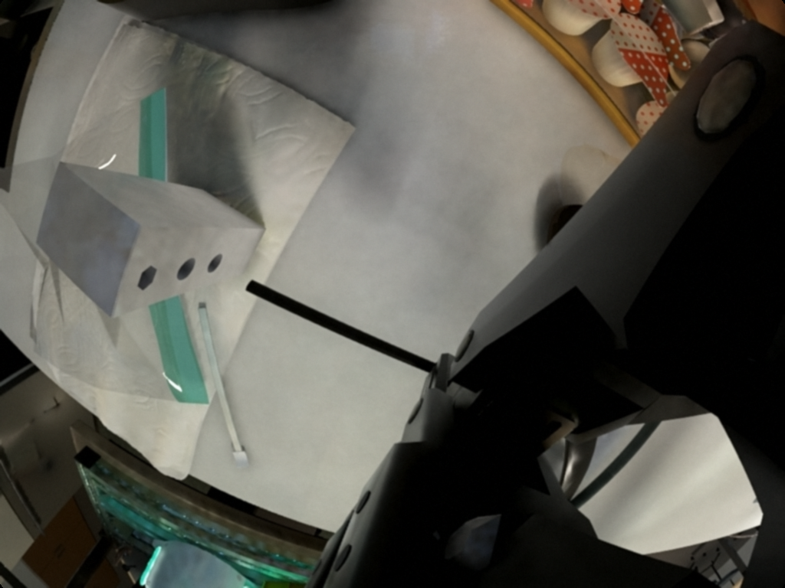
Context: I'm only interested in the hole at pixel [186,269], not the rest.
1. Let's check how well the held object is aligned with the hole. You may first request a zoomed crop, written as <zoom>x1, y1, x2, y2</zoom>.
<zoom>130, 180, 340, 390</zoom>
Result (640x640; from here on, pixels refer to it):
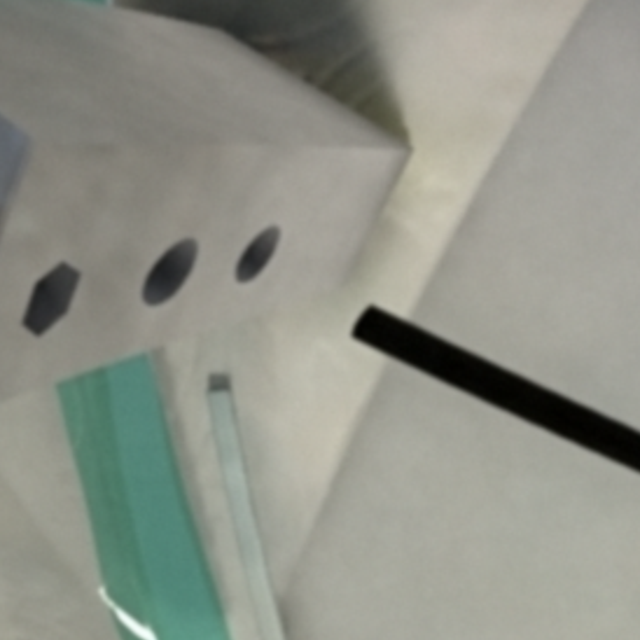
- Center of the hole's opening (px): [170, 272]
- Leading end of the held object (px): [362, 321]
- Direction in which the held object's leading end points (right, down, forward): [-0.89, -0.42, -0.15]
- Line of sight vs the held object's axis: 76°
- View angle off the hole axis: 65°
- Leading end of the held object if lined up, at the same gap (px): [334, 382]
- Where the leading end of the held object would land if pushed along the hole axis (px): [193, 211]
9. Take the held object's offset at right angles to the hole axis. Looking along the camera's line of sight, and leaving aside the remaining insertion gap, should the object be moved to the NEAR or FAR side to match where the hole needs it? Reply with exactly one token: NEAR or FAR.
FAR
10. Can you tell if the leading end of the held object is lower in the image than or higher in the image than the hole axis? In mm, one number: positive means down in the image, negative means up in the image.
-7
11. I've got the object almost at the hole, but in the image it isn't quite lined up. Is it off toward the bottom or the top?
top
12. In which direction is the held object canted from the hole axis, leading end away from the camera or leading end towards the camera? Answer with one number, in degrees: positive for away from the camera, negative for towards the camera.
-1
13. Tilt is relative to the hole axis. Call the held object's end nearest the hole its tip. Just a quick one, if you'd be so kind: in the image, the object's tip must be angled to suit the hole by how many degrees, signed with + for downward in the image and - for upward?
-6°
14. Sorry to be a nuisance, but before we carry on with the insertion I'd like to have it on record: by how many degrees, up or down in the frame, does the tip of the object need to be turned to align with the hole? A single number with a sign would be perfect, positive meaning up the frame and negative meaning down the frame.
+6°
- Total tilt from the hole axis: 6°
